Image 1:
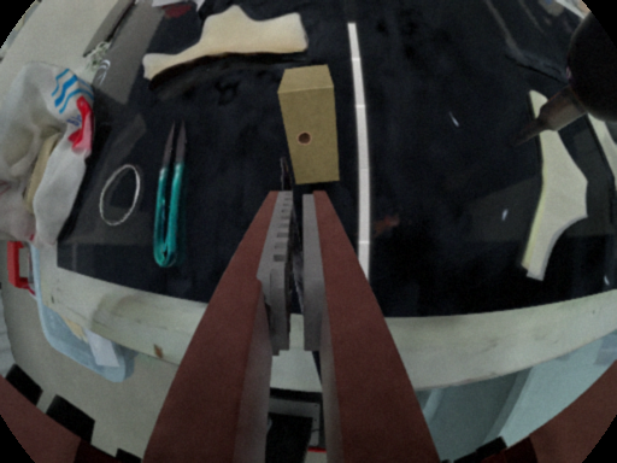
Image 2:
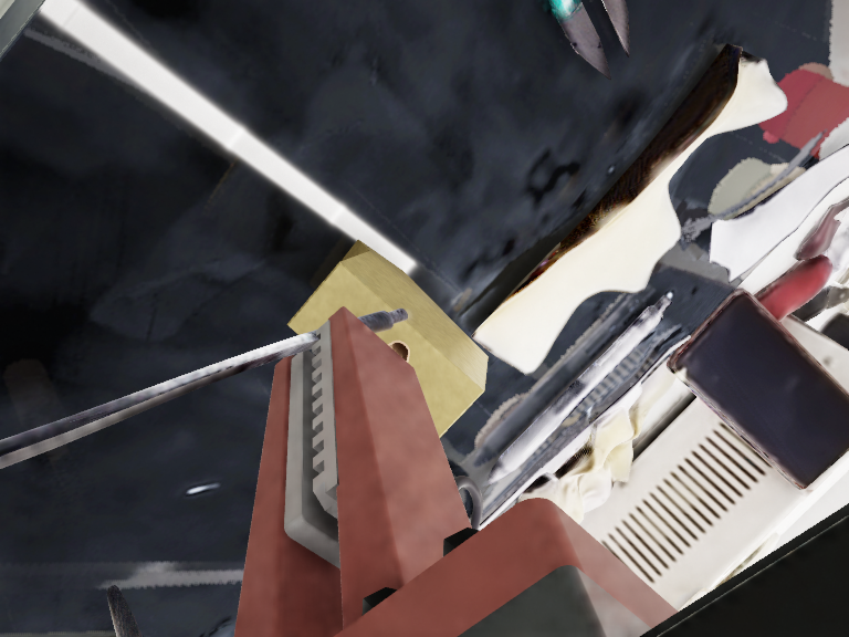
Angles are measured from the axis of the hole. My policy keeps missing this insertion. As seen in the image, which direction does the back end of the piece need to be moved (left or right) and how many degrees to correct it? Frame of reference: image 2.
Right, 15 degrees

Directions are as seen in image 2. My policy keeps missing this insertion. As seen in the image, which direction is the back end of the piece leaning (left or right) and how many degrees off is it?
Left, 15 degrees

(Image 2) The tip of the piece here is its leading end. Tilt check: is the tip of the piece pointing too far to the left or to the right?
right

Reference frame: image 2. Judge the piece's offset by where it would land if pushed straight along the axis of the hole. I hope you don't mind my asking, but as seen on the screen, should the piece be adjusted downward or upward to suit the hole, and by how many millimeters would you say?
Downward, 10.6 mm

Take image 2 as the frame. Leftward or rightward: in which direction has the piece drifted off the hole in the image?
Rightward

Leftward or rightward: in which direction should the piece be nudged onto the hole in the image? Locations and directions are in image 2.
Leftward
